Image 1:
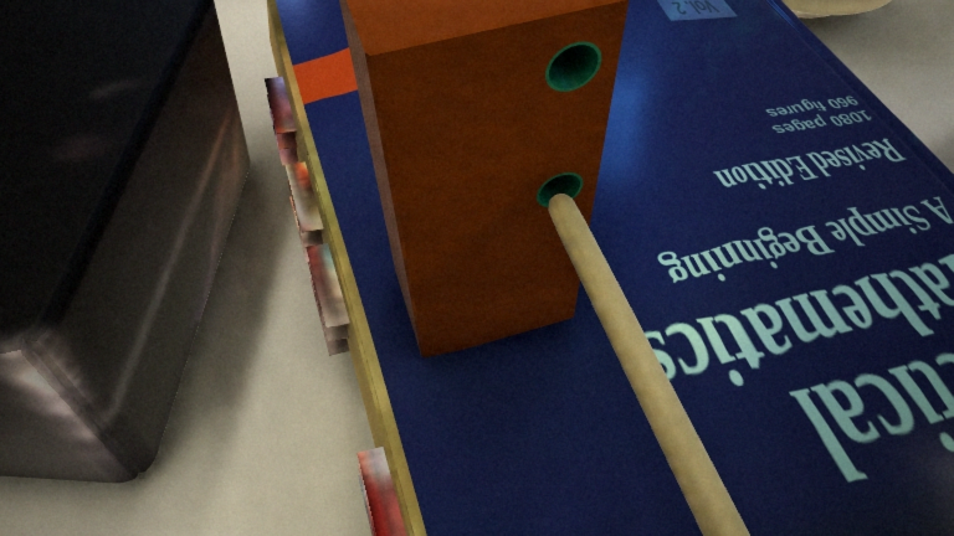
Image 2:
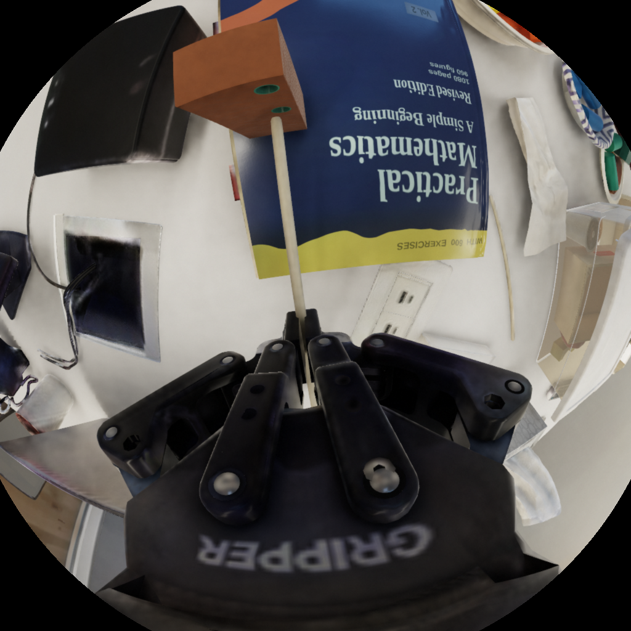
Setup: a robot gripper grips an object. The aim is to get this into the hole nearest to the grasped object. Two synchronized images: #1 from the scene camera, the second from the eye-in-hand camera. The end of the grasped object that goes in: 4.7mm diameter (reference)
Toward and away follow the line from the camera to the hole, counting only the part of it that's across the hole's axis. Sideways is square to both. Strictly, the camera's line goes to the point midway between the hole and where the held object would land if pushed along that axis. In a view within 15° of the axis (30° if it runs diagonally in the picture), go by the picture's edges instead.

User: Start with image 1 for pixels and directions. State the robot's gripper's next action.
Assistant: Shift the object 1.0 mm right and 3.5 mm away from the camera. Then guide it straight in.
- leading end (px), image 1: (558, 200)
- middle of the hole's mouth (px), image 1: (559, 190)
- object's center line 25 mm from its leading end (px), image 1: (621, 326)
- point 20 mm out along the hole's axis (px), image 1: (607, 283)
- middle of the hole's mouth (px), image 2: (281, 109)
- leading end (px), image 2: (275, 117)
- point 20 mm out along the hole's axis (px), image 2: (286, 152)
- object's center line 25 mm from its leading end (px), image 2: (282, 173)
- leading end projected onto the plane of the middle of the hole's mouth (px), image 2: (274, 109)
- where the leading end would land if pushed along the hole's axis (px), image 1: (548, 181)
